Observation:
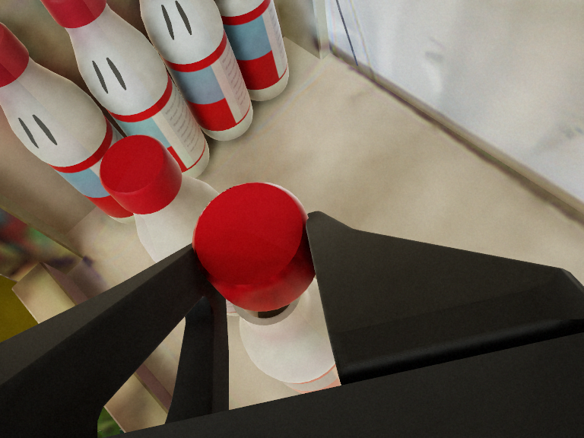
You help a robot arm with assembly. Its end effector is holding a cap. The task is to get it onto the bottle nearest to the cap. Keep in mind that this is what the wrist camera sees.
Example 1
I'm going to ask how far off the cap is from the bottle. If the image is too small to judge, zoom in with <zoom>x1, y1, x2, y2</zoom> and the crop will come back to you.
<zoom>150, 200, 360, 410</zoom>
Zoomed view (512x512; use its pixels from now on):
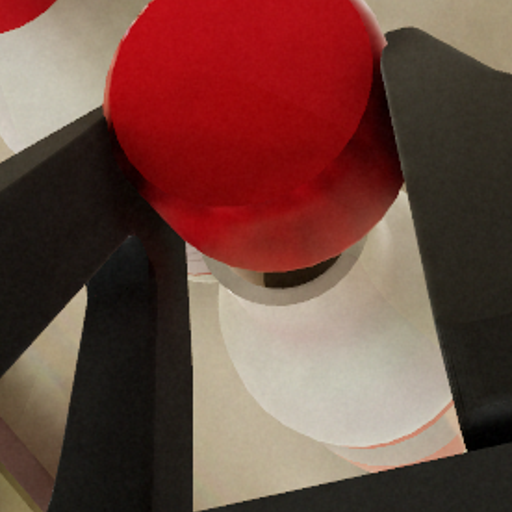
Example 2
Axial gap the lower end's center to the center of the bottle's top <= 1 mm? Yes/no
no
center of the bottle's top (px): (282, 216)
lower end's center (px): (280, 139)
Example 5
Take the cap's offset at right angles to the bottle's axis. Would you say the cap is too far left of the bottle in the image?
No
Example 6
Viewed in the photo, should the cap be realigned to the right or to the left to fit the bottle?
Left
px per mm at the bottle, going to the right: 8.3
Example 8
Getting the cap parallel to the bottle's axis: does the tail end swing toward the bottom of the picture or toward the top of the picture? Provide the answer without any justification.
down
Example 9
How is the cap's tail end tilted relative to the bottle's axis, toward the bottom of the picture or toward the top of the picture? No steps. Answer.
up
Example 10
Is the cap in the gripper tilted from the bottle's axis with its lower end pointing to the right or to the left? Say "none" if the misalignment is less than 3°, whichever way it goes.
none
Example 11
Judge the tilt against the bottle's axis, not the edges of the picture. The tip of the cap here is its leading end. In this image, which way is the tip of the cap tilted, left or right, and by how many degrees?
Right, 2 degrees
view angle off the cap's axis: 25°
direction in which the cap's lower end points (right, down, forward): [0.19, 0.42, 0.89]
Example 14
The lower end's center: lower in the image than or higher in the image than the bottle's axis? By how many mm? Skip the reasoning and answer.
lower, 2.1 mm
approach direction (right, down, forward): [0.15, 0.39, 0.91]
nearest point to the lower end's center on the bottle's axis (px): (212, 120)
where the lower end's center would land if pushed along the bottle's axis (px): (336, 232)
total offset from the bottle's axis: 6.8 mm
